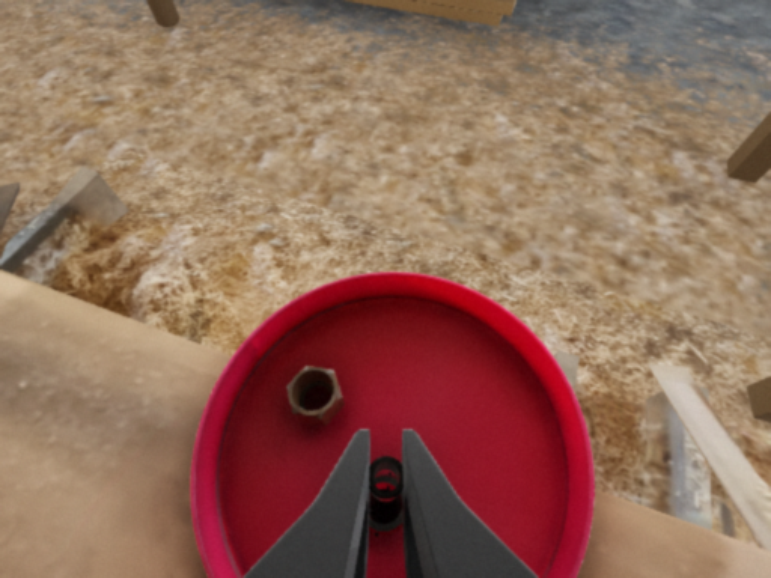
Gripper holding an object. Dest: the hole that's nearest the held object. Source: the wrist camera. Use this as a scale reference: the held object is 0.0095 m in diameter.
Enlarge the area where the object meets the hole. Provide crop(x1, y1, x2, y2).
crop(290, 410, 450, 570)
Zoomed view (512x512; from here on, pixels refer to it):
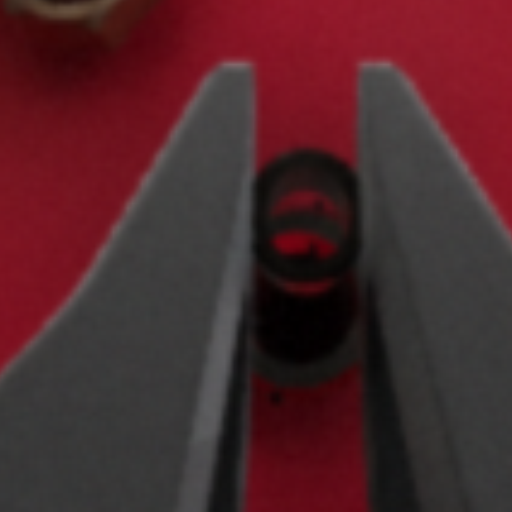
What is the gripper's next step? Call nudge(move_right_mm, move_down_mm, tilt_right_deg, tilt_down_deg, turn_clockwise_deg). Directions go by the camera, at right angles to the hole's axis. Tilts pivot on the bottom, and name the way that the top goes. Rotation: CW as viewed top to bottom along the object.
nudge(-0.7, 4.9, -1, -1, 0)
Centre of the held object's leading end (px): (305, 231)
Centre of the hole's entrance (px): (298, 297)
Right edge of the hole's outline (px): (358, 297)
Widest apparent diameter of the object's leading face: 122 px
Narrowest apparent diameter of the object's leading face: 112 px
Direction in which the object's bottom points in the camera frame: [-0.01, 0.50, 0.87]
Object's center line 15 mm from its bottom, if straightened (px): (302, 210)
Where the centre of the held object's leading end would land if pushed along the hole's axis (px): (306, 235)
